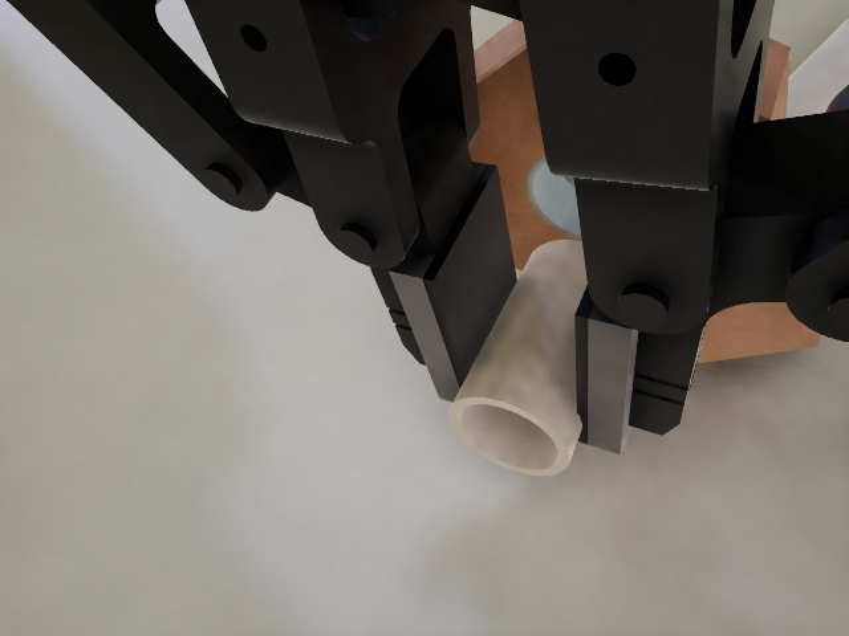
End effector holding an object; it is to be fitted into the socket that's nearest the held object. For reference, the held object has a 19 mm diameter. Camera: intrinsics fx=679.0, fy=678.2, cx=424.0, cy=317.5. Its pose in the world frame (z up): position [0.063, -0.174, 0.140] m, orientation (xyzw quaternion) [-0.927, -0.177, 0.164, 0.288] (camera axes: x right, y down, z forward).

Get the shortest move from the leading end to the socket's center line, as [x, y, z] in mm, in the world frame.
[-3.2, 0.0, 5.1]
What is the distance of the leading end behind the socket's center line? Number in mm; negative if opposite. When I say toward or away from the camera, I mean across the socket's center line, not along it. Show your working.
Leading end at x=578, y=281, socket at x=586, y=198
Gap along the axis ≈ 14.9 mm
Pushed straight in, it lands at x=603, y=221
Its miss has a component of 15.0 px away from the viewer
Scale that way ≈ 3.77 px/mm
Offset = 15.0 / 3.77 = 4.0 mm
Answer: 4.0
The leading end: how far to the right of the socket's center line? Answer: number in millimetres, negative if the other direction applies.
4.5
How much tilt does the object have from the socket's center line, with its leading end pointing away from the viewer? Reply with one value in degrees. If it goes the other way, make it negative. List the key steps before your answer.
Leading end at x=578, y=281
30 mm back along its center line: x=516, y=416
If it were straight, that would be at x=517, y=425
The difference has a component of 7.0 px toward the viewer
At about 2.67 px/mm, that's 7.0 / 2.67 = 2.6 mm
Its back end leans asin(2.6 / 30) = 5° that way, so its leading end points away from the viewer
Answer: 5
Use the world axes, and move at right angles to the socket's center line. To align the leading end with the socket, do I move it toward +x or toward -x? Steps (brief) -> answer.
Move to the right ≈ -4.5 mm, along [0.96, 0.00, -0.29]
Move away from the viewer ≈ -4.0 mm, along [-0.29, 0.00, -0.96]
x: -4.5 × 0.96 + -4.0 × -0.29 = -3.2 mm
Answer: -x
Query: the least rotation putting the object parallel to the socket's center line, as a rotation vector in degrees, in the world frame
[5, 0, 0]
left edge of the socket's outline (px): x=533, y=178
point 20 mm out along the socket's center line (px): x=549, y=280
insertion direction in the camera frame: [0.42, -0.77, 0.48]
